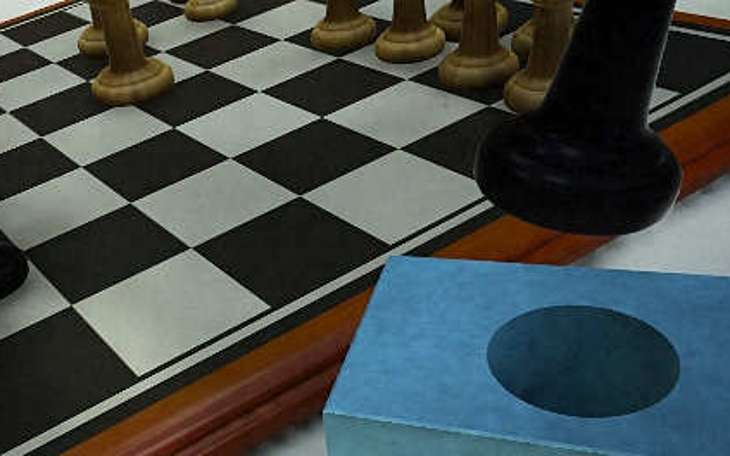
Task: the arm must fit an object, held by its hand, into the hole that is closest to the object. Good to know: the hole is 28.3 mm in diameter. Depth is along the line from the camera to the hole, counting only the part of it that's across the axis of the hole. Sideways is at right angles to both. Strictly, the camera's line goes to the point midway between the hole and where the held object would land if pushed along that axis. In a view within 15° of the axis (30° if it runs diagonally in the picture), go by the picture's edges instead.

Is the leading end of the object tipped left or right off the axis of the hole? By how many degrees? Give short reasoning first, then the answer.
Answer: Leading end at (567, 189)
20 mm back along its center line: (615, 46)
If it were straight, that would be at (581, 47)
The difference has a component of 34.0 px right
At about 8.92 px/mm, that's 34.0 / 8.92 = 3.8 mm
Its back end leans asin(3.8 / 20) = 11° that way, so its leading end points left
=> 11° left

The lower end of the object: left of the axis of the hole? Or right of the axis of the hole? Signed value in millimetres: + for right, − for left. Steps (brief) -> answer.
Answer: Leading end at (567, 189), hole at (579, 357)
Gap along the axis ≈ 31.0 mm
Pushed straight in, it lands at (550, 359)
Its miss has a component of 28.4 px left
Scale that way ≈ 6.79 px/mm
Offset = 28.4 / 6.79 = 4.2 mm
=> -4.2
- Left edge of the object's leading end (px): (472, 172)
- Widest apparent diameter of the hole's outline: 194 px
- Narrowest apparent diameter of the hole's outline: 111 px
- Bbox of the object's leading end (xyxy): [471, 148, 668, 239]
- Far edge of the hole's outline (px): (584, 305)
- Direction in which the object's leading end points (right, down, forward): [0.00, 0.77, 0.64]
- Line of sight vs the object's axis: 64°
